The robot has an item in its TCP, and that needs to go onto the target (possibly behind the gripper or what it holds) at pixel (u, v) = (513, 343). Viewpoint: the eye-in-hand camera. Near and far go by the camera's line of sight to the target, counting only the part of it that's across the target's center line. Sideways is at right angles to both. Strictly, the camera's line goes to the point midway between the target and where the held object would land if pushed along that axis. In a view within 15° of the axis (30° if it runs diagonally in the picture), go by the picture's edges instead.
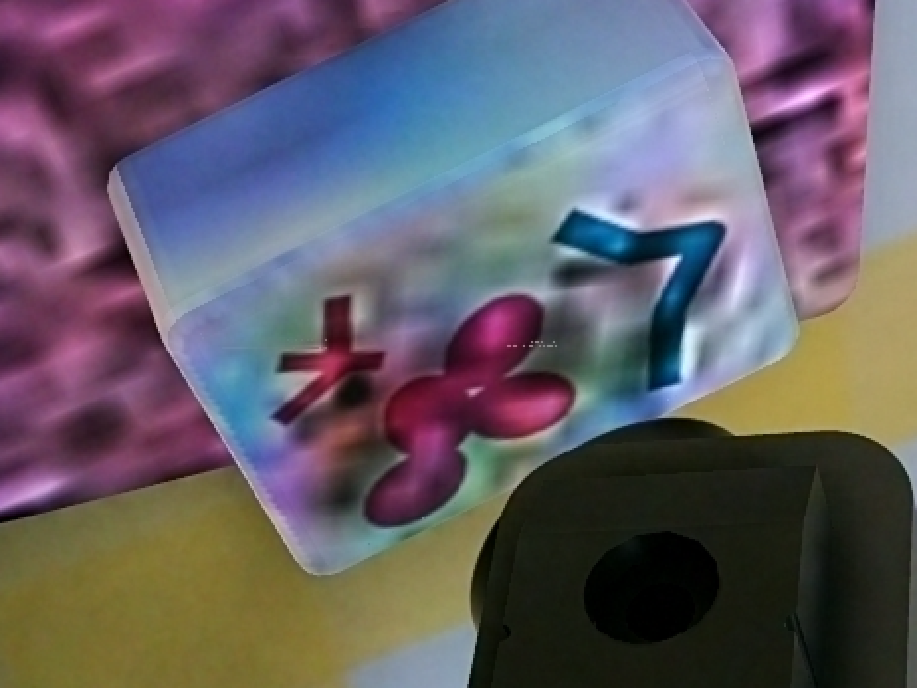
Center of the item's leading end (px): [614, 542]
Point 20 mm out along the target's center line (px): [618, 533]
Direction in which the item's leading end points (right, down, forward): [-0.43, -0.60, 0.68]
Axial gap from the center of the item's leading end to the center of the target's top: 21.0 mm
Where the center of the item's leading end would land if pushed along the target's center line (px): [504, 341]
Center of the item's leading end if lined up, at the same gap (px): [624, 543]
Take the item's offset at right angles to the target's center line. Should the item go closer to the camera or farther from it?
Farther
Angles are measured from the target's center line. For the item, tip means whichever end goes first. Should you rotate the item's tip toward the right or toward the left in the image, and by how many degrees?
Toward the right, 4.2°
